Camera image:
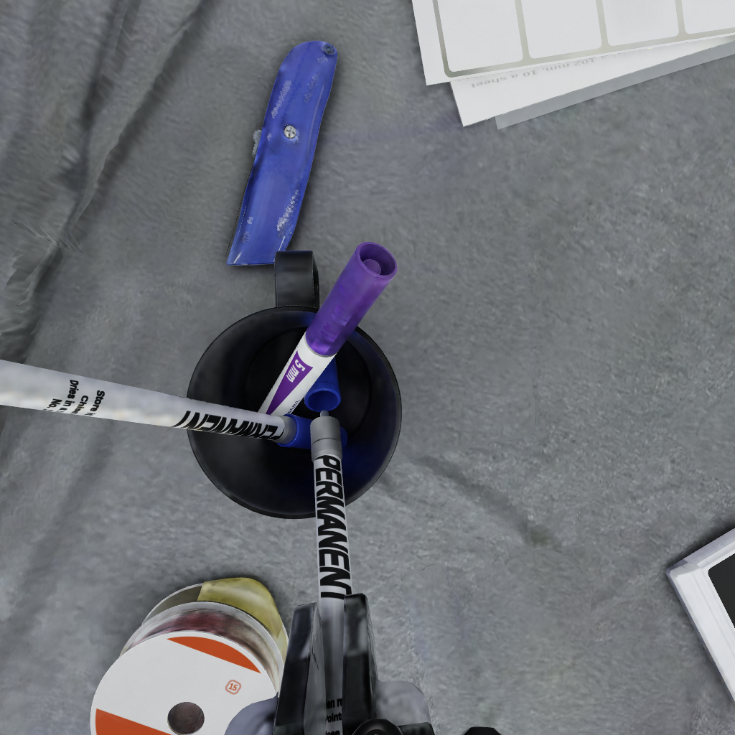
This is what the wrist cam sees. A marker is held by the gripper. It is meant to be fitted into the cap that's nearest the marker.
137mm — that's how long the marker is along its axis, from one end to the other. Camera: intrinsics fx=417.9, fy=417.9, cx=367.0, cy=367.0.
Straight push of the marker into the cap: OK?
Yes. It's lined up and straight, so push it straight in.
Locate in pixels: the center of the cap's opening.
(322, 400)
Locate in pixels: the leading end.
(324, 410)
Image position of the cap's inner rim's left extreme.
(307, 402)
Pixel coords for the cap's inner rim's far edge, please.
(323, 410)
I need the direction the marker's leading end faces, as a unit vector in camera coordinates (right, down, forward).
[-0.12, -0.72, 0.69]
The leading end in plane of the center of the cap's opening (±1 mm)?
no
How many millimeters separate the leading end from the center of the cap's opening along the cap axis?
5.9 mm
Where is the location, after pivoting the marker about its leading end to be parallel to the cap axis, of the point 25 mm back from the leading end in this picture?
(327, 458)
